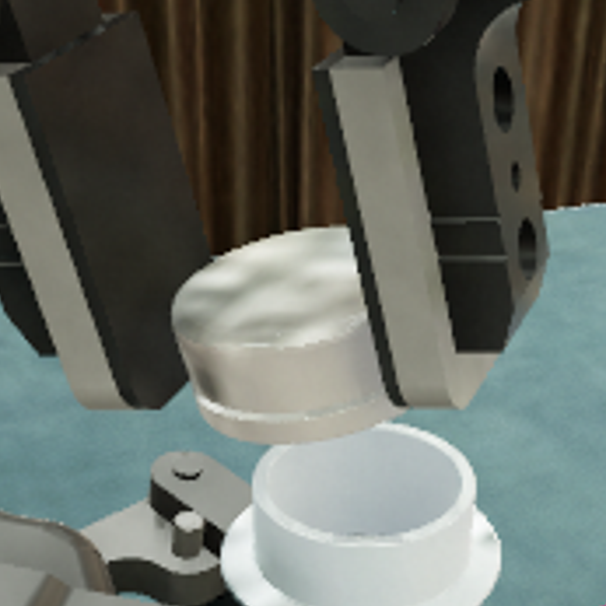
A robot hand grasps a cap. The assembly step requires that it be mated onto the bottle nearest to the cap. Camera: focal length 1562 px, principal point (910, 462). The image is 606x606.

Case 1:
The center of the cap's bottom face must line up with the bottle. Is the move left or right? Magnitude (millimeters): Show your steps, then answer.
Bottom at (329, 375), bottle at (366, 478)
Gap along the axis ≈ 12.6 mm
Pushed straight on, it lands at (327, 465)
Its miss has a component of 38.9 px left
Scale that way ≈ 9.03 px/mm
Offset = 38.9 / 9.03 = 4.3 mm
Answer: 4.3 mm right
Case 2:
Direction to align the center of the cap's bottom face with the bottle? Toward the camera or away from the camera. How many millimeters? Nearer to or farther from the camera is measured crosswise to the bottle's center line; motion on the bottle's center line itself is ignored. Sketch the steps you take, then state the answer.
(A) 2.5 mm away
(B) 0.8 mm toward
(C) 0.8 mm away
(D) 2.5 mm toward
Bottom at (329, 375), bottle at (366, 478)
Gap along the axis ≈ 12.6 mm
Pushed straight on, it lands at (327, 465)
Its miss has a component of 12.5 px away from the camera
Scale that way ≈ 5.07 px/mm
Offset = 12.5 / 5.07 = 2.5 mm
Answer: D
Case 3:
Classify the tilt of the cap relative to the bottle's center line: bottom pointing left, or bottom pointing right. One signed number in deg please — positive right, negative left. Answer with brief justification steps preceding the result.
Bottom at (329, 375)
10 mm back along its center line: (305, 298)
If it were straight, that would be at (330, 299)
The difference has a component of 25.5 px left
At about 9.75 px/mm, that's 25.5 / 9.75 = 2.6 mm
Its top leans asin(2.6 / 10) = 15° that way, so its bottom points right
Answer: +15
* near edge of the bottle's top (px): (366, 545)
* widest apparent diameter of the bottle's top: 223 px
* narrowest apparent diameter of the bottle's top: 127 px
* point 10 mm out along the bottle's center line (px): (368, 408)
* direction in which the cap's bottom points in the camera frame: [0.05, 0.81, 0.58]
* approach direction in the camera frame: [-0.22, 0.81, 0.55]
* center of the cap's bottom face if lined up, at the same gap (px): (369, 389)
